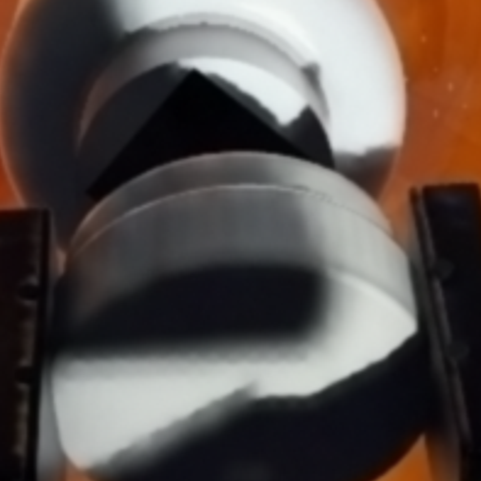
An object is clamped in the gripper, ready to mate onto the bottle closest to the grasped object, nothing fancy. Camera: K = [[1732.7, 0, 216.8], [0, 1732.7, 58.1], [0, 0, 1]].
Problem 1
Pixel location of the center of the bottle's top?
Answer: (205, 181)
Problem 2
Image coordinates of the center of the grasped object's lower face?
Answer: (233, 279)
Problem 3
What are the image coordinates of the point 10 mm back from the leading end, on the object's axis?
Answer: (238, 350)
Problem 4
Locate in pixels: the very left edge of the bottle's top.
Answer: (73, 191)
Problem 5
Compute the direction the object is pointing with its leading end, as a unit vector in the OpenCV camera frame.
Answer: [-0.05, -0.62, 0.78]
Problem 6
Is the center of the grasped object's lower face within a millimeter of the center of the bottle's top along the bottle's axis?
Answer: No
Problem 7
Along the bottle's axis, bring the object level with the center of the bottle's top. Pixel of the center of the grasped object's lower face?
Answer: (224, 182)
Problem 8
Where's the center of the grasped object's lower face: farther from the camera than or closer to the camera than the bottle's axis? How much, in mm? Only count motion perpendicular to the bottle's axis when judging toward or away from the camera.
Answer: 0.3 mm farther
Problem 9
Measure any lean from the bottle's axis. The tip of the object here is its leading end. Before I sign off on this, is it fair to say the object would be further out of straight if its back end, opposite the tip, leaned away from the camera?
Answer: Yes
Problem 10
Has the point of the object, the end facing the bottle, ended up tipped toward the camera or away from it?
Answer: Toward the camera
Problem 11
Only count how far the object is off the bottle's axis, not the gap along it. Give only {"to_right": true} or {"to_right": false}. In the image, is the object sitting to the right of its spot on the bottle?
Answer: {"to_right": true}
